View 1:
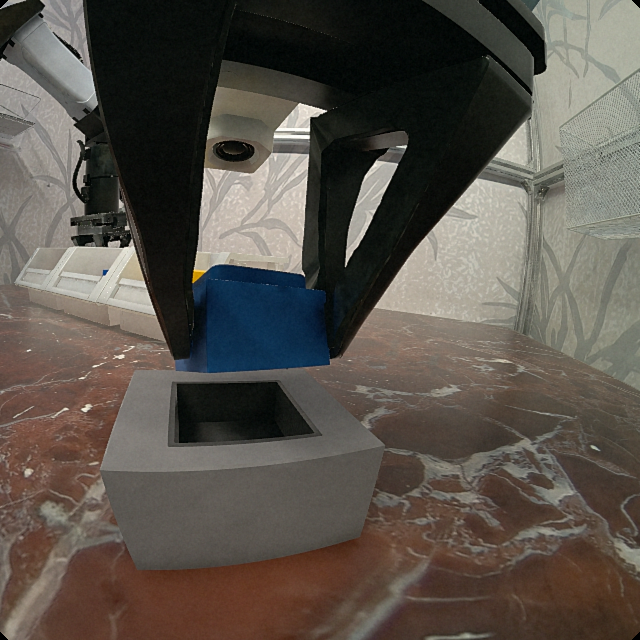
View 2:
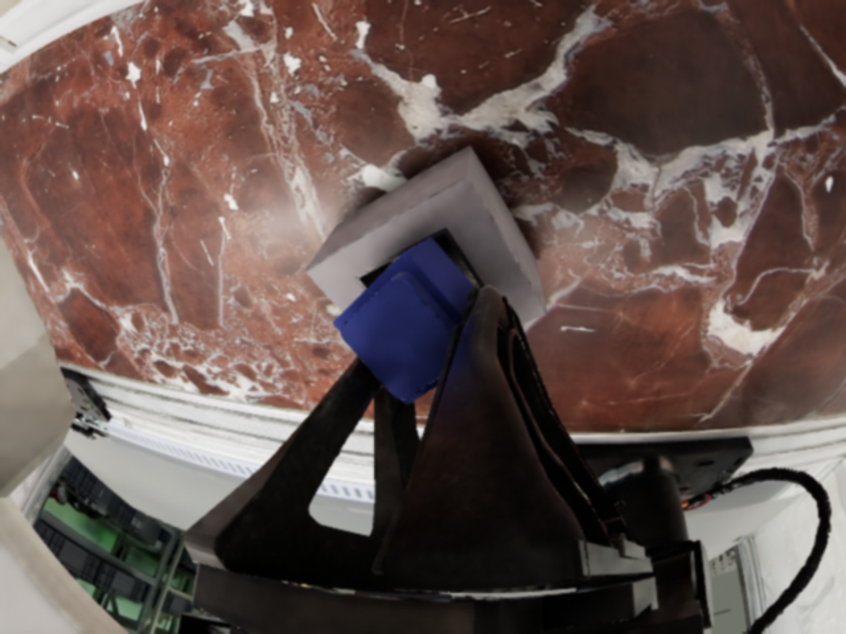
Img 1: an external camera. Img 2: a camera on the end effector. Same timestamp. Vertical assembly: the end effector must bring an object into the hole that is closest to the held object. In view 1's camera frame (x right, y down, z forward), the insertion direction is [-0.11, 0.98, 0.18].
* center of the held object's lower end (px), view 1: (246, 369)
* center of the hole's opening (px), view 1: (235, 406)
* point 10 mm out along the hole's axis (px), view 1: (236, 373)
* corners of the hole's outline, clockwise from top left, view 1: (176, 383), (276, 381), (315, 433), (174, 443)
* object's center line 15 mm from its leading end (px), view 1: (243, 313)
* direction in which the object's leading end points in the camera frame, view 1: [0.06, 0.99, -0.12]
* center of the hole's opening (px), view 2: (427, 295)
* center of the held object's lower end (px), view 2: (429, 309)
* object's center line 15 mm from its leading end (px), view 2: (411, 329)
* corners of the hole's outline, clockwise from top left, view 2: (358, 278), (444, 233), (496, 311), (414, 344)
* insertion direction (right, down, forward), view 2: [0.13, -0.63, 0.76]
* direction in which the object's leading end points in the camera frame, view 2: [0.34, -0.37, 0.86]
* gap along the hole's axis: 10.7 mm
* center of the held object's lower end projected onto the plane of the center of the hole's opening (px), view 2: (433, 289)
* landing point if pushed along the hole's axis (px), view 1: (244, 404)
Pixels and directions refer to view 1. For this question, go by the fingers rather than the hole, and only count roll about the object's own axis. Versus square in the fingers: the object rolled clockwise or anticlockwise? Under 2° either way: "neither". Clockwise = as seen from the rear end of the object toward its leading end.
anticlockwise
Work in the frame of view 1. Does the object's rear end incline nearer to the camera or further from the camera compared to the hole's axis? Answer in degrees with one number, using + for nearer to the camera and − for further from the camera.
-19
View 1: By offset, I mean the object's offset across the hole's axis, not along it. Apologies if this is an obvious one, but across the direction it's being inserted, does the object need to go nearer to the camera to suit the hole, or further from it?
nearer
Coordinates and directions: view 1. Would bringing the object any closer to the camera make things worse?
No
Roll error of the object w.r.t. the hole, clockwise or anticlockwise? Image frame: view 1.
anticlockwise
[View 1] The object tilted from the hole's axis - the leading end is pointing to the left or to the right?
right
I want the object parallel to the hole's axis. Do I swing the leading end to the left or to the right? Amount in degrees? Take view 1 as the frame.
6° left
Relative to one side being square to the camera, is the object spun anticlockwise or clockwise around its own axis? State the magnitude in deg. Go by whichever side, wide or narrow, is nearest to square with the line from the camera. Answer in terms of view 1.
25° anticlockwise
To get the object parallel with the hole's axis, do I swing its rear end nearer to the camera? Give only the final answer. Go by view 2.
no
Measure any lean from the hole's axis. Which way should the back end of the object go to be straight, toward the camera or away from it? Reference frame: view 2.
Away from the camera, by 14°.
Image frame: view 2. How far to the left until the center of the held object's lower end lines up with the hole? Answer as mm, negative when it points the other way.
1.4
